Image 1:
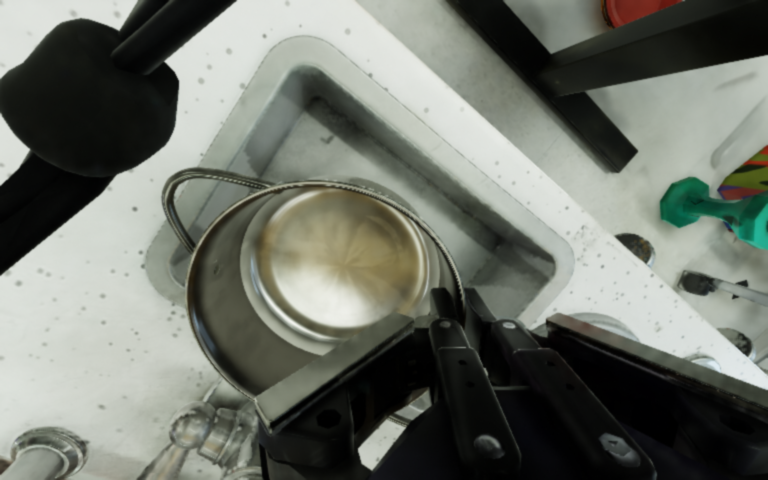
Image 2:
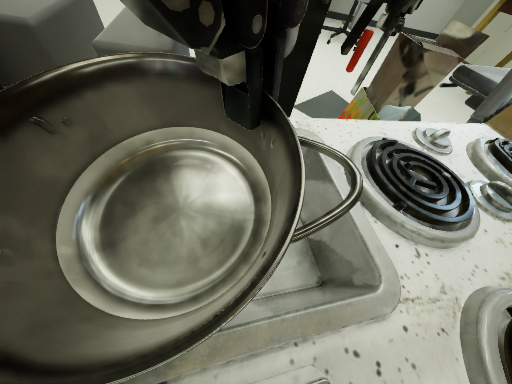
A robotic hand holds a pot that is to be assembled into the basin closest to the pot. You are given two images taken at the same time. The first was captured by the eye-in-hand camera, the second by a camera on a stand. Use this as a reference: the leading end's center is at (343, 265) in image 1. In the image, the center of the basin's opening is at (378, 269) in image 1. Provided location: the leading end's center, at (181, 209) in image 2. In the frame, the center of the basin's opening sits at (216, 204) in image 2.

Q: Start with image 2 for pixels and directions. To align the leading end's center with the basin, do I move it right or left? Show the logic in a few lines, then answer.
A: Leading end at (181, 209), basin at (216, 204)
Gap along the axis ≈ 10.4 mm
Pushed straight in, it lands at (183, 216)
Its miss has a component of 34.5 px left
Scale that way ≈ 1.39 px/mm
Offset = 34.5 / 1.39 = 24.8 mm
Answer: Right
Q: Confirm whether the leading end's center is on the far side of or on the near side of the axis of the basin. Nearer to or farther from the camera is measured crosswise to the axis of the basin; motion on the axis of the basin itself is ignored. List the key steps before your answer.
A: Image 2: leading end at (181, 209), basin at (216, 204)
Image 1: leading end at (343, 265), basin at (378, 269)
Let g be the gap along the axis, d the offset away from image 2's camera, and s the offset to the right in image 2
s ≈ -24.8 mm
In image 2 it looks -2.3 mm out along the axis: 0.49 g + 0.86 d + 0.16 s = -2.3
In image 1 it looks -9.0 mm out along the axis: 0.39 g - 0.66 d + 0.64 s = -9.0
Solving: g = 10.6 mm, d = -4.1 mm
Answer: Near side
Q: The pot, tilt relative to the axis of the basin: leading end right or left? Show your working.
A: Leading end at (181, 209)
50 mm back along its center line: (147, 169)
If it were straight, that would be at (160, 157)
The difference has a component of 14.0 px left
At about 2.57 px/mm, that's 14.0 / 2.57 = 5.4 mm
Its back end leans asin(5.4 / 50) = 6° that way, so its leading end points right
Answer: Right
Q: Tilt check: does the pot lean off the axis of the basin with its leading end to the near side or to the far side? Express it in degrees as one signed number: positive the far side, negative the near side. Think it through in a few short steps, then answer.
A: Leading end at (181, 209)
50 mm back along its center line: (147, 169)
If it were straight, that would be at (160, 157)
The difference has a component of 9.5 px to the near side
At about 1.7 px/mm, that's 9.5 / 1.7 = 5.6 mm
Its back end leans asin(5.6 / 50) = 6° that way, so its leading end points to the far side
Answer: 6
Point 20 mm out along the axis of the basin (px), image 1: (381, 281)
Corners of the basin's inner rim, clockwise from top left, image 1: (299, 51), (564, 264), (431, 416), (160, 275)
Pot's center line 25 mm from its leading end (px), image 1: (337, 283)
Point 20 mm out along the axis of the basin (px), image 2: (216, 189)
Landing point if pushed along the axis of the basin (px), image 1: (342, 259)
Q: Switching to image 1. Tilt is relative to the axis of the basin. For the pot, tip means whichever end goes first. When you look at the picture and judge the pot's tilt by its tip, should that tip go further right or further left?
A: The tip should go further left.
